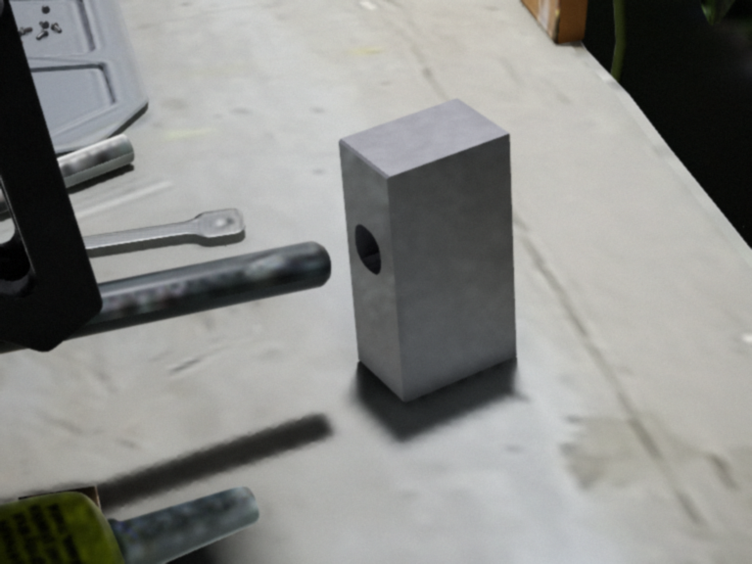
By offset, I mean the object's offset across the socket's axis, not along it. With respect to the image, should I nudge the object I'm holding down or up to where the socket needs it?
down
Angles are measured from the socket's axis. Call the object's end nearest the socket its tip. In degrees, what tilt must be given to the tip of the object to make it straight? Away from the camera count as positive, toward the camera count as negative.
+4°
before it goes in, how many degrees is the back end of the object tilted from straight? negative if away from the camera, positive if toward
-4°
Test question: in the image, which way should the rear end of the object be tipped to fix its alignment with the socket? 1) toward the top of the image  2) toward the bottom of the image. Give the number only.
2
